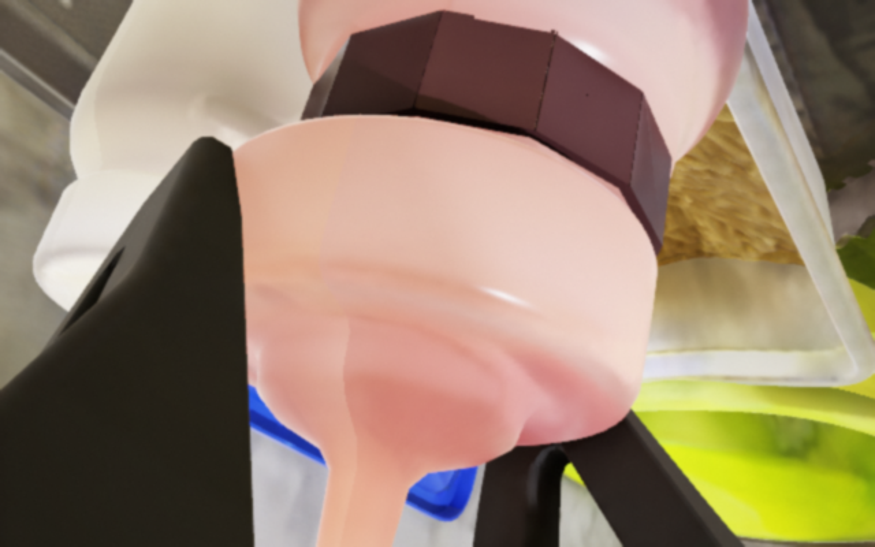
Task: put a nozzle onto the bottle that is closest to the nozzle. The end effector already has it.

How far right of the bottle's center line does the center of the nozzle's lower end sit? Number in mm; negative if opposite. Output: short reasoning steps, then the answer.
Leading end at (426, 250), bottle at (463, 234)
Gap along the axis ≈ 5.3 mm
Pushed straight on, it lands at (435, 215)
Its miss has a component of 32.1 px left
Scale that way ≈ 7.64 px/mm
Offset = 32.1 / 7.64 = 4.2 mm
=> -4.2
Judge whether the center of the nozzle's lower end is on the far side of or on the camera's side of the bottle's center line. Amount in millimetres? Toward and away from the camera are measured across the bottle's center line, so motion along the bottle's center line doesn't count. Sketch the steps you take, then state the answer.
Leading end at (426, 250), bottle at (463, 234)
Gap along the axis ≈ 5.3 mm
Pushed straight on, it lands at (435, 215)
Its miss has a component of 12.3 px towards the camera
Scale that way ≈ 3.81 px/mm
Offset = 12.3 / 3.81 = 3.2 mm
=> 3.2 mm to the camera's side
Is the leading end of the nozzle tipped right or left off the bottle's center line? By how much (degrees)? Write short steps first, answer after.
Leading end at (426, 250)
30 mm back along its center line: (370, 487)
If it were straight, that would be at (365, 485)
The difference has a component of 5.2 px right
At about 9.14 px/mm, that's 5.2 / 9.14 = 0.6 mm
Its rear end leans asin(0.6 / 30) = 1° that way, so its leading end points left
=> 1° left
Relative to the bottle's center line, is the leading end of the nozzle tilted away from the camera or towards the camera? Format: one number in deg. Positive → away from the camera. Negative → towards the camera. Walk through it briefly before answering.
If it were straight, the nozzle would be seen about 62° from end-on
It's seen about 63° from end-on
Its rear end leans 63 - 62 = 1° away from the camera, so its leading end points towards the camera
=> -1
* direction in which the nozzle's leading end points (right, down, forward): [0.20, -0.88, 0.44]
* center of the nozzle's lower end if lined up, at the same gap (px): (455, 269)
